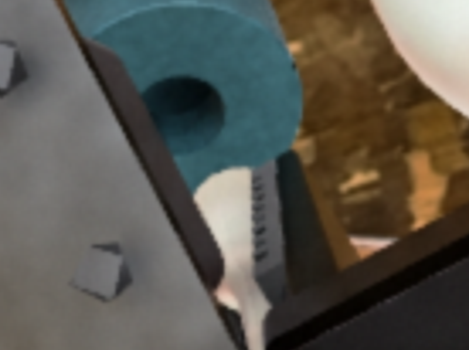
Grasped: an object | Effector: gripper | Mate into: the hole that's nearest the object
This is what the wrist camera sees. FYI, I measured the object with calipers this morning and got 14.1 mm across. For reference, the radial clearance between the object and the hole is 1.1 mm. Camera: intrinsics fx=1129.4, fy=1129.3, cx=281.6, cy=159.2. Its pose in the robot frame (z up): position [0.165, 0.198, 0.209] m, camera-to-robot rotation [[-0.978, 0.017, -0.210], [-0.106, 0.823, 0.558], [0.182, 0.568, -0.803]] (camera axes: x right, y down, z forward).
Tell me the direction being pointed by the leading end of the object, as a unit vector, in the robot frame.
[-0.01, 0.02, -1.00]
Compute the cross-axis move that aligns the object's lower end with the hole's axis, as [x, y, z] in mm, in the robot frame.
[5.6, 2.0, 0.0]
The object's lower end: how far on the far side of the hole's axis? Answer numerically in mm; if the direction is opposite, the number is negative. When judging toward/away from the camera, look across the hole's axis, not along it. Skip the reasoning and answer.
-1
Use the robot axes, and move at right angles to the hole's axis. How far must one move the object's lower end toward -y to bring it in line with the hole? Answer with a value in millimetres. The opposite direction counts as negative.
-2
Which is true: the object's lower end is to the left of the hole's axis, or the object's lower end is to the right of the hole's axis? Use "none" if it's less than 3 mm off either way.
right
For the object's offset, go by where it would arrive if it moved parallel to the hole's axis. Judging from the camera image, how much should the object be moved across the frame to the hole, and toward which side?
6 mm toward the left
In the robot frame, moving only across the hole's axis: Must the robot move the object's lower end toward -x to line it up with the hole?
no
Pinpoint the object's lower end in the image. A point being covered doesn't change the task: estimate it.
(236, 205)
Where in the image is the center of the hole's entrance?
(179, 116)
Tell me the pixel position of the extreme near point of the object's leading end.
(228, 168)
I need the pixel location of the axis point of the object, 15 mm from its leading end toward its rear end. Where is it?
(251, 267)
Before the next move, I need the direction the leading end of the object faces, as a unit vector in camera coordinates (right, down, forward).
[-0.17, -0.56, 0.81]
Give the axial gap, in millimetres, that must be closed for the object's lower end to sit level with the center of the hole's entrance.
29 mm
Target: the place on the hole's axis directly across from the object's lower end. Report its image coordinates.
(199, 217)
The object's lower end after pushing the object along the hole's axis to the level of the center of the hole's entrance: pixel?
(212, 106)
